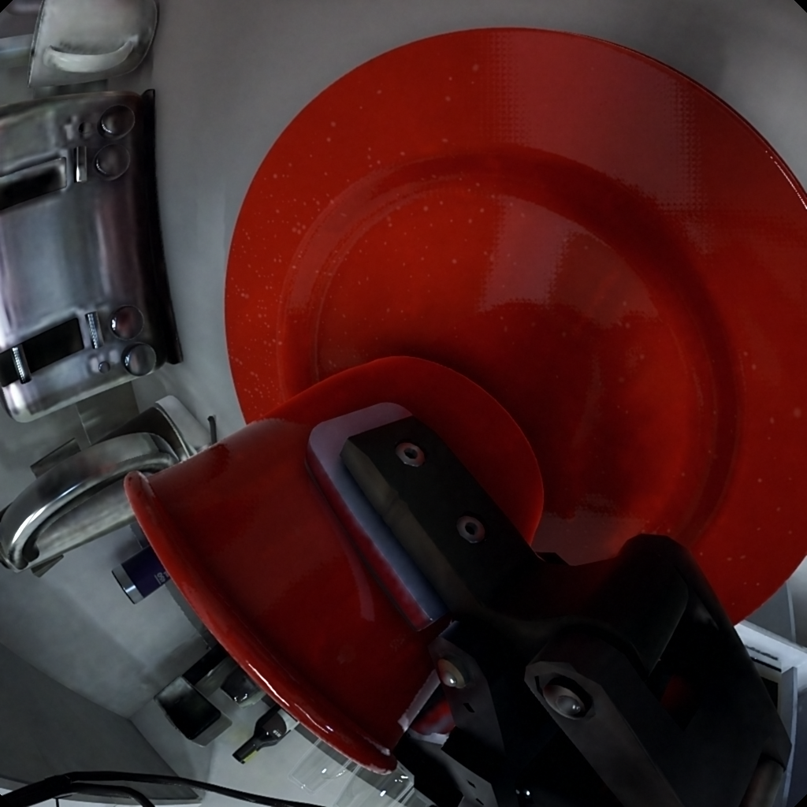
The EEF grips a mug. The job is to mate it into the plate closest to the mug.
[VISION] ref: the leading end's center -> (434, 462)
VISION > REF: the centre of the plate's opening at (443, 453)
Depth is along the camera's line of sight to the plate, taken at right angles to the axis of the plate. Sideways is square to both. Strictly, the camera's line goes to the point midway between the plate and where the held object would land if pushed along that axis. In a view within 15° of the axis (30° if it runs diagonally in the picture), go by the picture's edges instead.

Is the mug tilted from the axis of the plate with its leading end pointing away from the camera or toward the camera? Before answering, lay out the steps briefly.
If it were straight, the mug would be seen about 46° from end-on
It's seen about 51° from end-on
Its rear end leans 51 - 46 = 5° away from the camera, so its leading end points toward the camera
Answer: Toward
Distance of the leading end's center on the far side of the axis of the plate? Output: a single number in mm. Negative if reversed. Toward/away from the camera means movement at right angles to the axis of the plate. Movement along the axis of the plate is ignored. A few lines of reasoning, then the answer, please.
Leading end at (434, 462), plate at (443, 453)
Gap along the axis ≈ 5.9 mm
Pushed straight in, it lands at (442, 453)
Its miss has a component of 1.3 px away from the camera
Scale that way ≈ 2.12 px/mm
Offset = 1.3 / 2.12 = 0.6 mm
Answer: 0.6
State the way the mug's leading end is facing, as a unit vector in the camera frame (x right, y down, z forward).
[0.61, -0.44, 0.66]
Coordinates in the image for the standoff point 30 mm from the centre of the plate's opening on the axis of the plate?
(392, 503)
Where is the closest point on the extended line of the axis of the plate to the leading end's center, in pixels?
(435, 461)
